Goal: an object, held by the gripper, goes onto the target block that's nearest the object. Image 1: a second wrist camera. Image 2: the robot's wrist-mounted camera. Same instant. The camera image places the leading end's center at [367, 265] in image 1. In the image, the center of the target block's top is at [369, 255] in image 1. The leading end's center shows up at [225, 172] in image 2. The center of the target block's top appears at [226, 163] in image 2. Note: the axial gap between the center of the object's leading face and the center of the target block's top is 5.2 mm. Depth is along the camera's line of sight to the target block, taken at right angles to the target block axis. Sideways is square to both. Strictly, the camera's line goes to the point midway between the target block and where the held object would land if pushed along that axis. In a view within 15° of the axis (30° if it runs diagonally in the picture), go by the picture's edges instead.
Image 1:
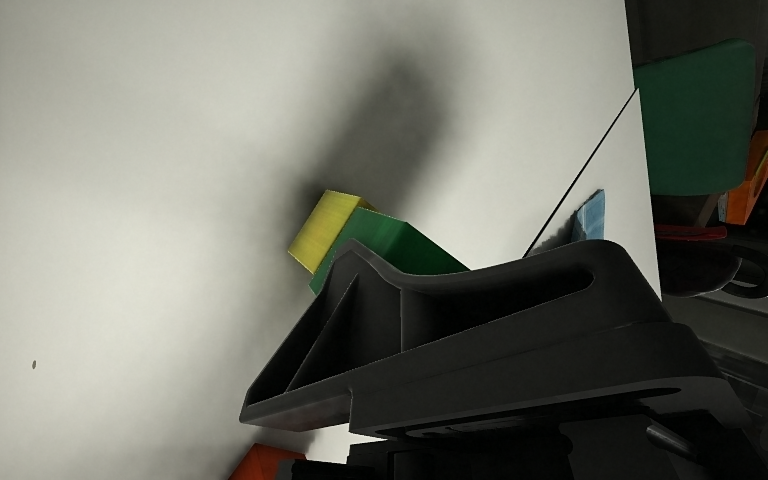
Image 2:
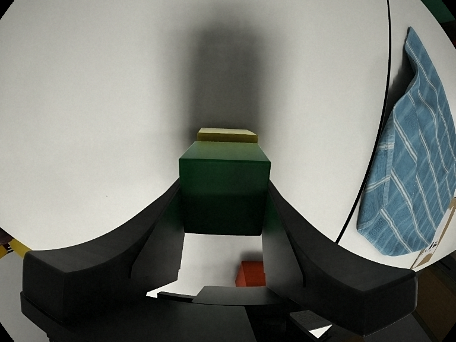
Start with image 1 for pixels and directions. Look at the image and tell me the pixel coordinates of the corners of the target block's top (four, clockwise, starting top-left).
[361, 196], [415, 239], [376, 306], [312, 274]
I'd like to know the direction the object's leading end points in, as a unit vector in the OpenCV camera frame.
[-0.47, -0.22, 0.85]
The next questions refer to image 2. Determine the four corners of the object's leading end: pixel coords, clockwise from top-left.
[194, 141], [258, 143], [253, 199], [195, 197]
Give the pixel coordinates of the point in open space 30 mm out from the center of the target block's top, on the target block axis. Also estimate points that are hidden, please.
[229, 175]
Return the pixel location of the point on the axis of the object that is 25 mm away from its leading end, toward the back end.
[224, 184]
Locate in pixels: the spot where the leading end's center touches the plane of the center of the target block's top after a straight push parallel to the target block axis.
[224, 170]
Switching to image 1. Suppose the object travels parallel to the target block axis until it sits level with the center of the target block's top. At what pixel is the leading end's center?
[362, 262]
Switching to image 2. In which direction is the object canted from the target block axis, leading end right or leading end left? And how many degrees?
5° right
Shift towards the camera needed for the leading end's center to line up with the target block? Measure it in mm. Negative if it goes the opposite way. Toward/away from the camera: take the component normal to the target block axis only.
5.4
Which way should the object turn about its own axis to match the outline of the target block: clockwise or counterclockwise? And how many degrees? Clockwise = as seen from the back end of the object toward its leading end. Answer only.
1° clockwise
